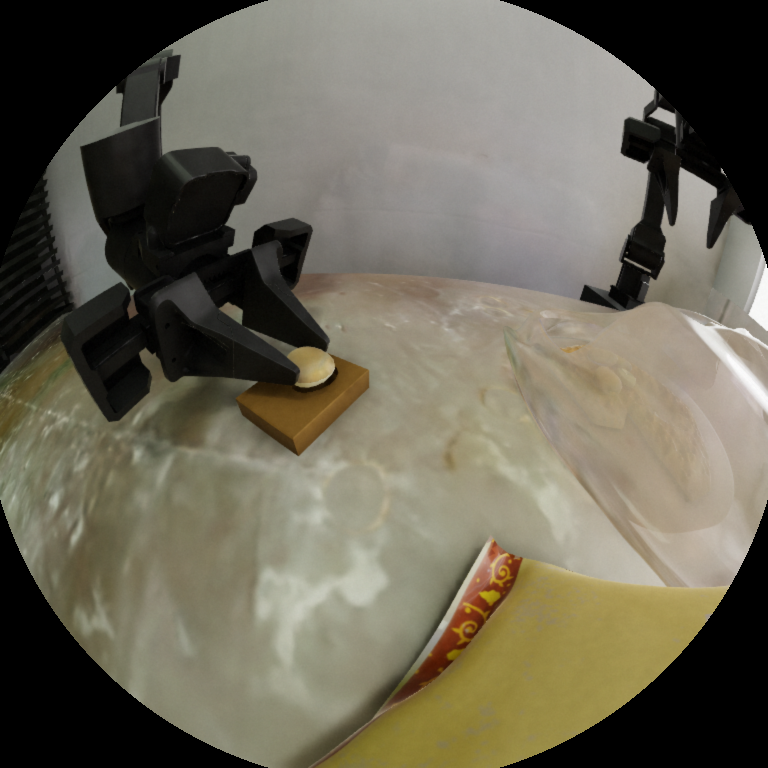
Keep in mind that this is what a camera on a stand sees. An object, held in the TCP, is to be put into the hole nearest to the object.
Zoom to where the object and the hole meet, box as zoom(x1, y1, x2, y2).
zoom(240, 290, 360, 410)
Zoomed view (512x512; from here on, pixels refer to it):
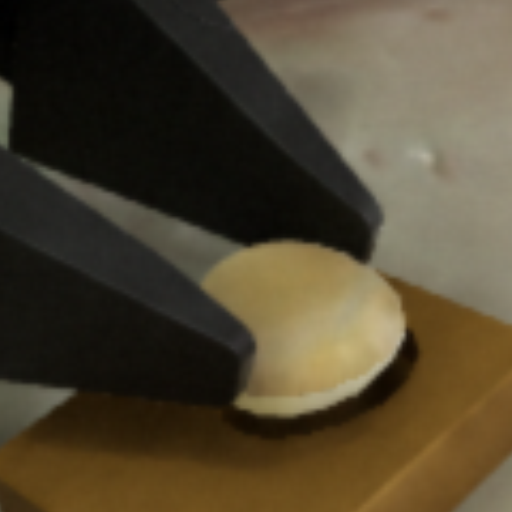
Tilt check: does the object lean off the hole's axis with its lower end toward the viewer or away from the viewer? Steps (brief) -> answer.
Lower end at (293, 350)
10 mm back along its center line: (292, 288)
If it were straight, that would be at (283, 286)
The difference has a component of 3.7 px toward the viewer
At about 4.5 px/mm, that's 3.7 / 4.5 = 0.8 mm
Its upper end leans asin(0.8 / 10) = 5° that way, so its lower end points away from the viewer
Answer: Away
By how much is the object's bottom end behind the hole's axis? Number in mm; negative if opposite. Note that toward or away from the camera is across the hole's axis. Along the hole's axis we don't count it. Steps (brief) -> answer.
Lower end at (293, 350), hole at (303, 360)
Gap along the axis ≈ 6.5 mm
Pushed straight in, it lands at (299, 389)
Its miss has a component of 27.8 px toward the viewer
Scale that way ≈ 4.6 px/mm
Offset = 27.8 / 4.6 = 6.0 mm
Answer: -6.0
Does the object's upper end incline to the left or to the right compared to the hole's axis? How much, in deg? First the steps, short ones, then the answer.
Lower end at (293, 350)
10 mm back along its center line: (292, 288)
If it were straight, that would be at (283, 286)
The difference has a component of 9.1 px to the right
At about 8.06 px/mm, that's 9.1 / 8.06 = 1.1 mm
Its upper end leans asin(1.1 / 10) = 6° that way, so its lower end points to the left
Answer: 6° right
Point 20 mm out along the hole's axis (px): (284, 235)
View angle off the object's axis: 49°
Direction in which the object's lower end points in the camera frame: [-0.17, 0.72, 0.67]
